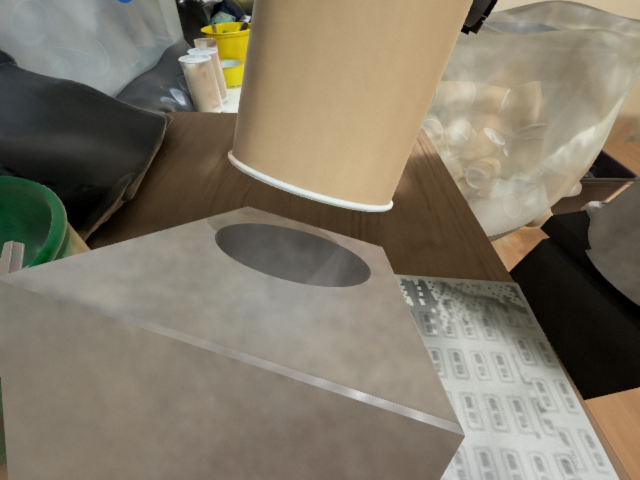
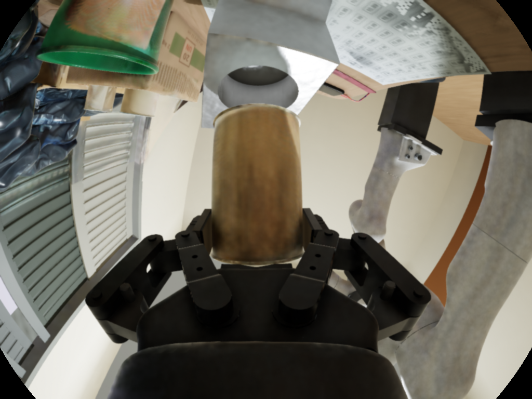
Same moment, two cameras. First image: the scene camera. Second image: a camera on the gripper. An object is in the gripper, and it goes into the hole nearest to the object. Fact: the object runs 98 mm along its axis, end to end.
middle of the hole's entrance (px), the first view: (296, 248)
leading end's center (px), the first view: (313, 180)
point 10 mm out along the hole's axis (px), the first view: (302, 227)
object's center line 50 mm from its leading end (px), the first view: (356, 34)
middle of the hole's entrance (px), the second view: (258, 93)
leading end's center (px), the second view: (256, 123)
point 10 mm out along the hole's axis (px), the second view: (258, 102)
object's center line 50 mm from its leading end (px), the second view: (257, 188)
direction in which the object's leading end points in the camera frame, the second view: [-0.02, -1.00, 0.06]
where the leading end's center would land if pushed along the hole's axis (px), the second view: (257, 93)
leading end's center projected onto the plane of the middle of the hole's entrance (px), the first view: (294, 248)
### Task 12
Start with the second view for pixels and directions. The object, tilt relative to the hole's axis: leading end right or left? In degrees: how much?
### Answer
left, 1 degree
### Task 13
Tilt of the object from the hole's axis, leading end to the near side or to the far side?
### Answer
near side
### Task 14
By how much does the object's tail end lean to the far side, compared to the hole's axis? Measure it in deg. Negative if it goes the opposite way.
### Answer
8
